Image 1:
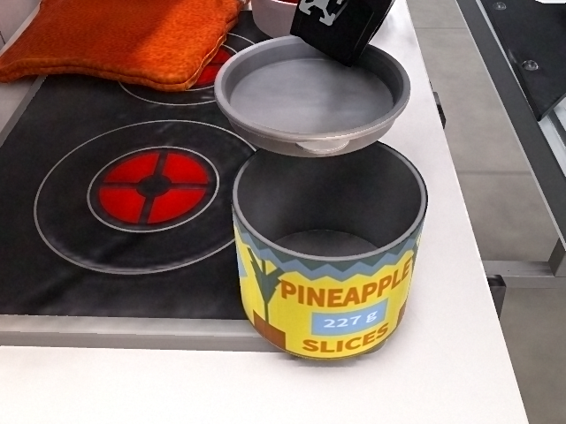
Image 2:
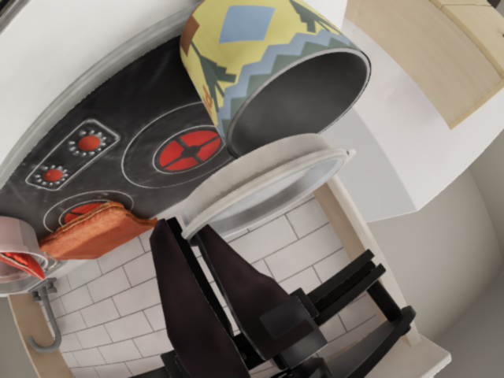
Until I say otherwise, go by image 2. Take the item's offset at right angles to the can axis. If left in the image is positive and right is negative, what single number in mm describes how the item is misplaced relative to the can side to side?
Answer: +28.5 mm
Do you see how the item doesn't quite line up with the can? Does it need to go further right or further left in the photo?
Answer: It needs to go further right.
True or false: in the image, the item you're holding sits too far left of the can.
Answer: True
